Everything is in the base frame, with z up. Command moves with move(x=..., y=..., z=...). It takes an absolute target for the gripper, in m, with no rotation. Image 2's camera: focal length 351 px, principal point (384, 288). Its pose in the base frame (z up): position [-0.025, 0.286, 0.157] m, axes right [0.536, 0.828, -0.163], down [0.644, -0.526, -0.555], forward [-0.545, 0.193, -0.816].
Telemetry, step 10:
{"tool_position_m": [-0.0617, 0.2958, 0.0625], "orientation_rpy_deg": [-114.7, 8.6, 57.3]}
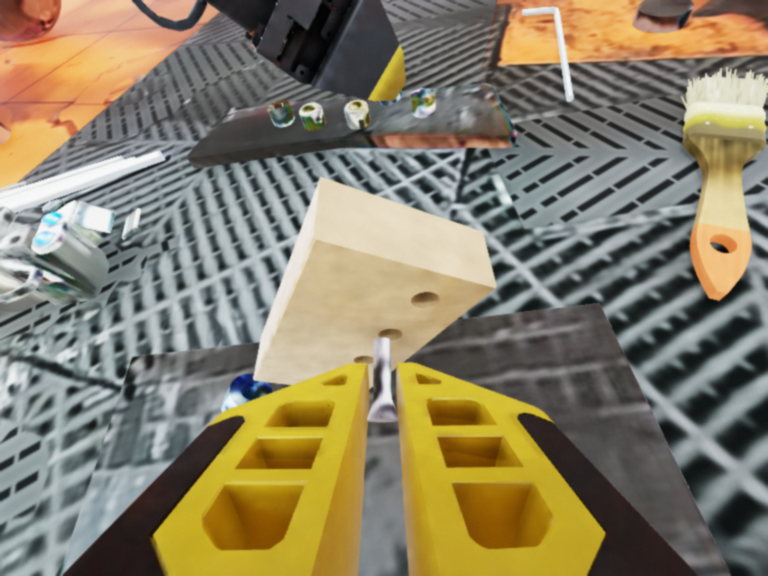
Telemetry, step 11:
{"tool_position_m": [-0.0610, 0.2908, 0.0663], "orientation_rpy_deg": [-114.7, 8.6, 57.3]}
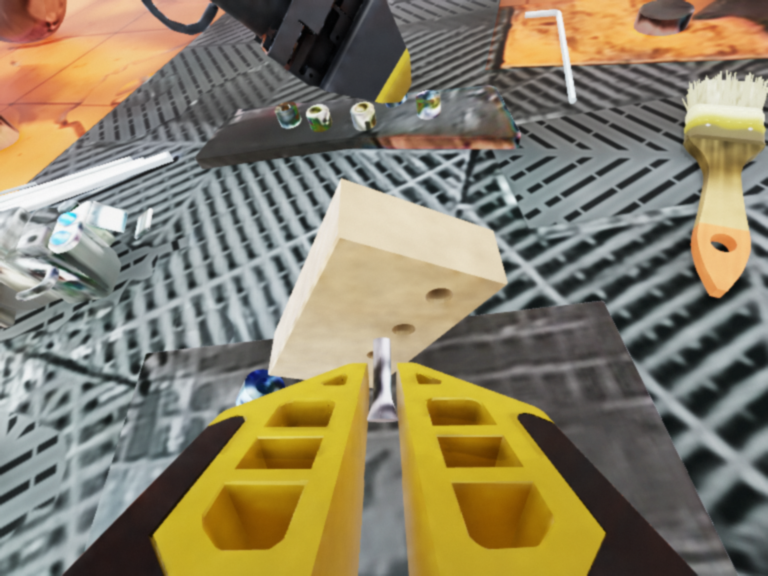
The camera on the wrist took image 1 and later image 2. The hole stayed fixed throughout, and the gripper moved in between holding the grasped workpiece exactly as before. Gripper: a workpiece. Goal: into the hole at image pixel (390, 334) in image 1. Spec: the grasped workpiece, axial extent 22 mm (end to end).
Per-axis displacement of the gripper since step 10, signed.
[0.0007, -0.0050, 0.0038]

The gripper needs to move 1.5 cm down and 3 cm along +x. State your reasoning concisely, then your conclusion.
Now at [-0.0610, 0.2908, 0.0663]
Move by [0.0300, 0.0000, -0.0150]
x: -0.0610 + 0.0300 = -0.0310
y: 0.2908 + 0.0000 = 0.2908
z: 0.0663 - 0.0150 = 0.0513
Answer: move(x=-0.0310, y=0.2908, z=0.0513)
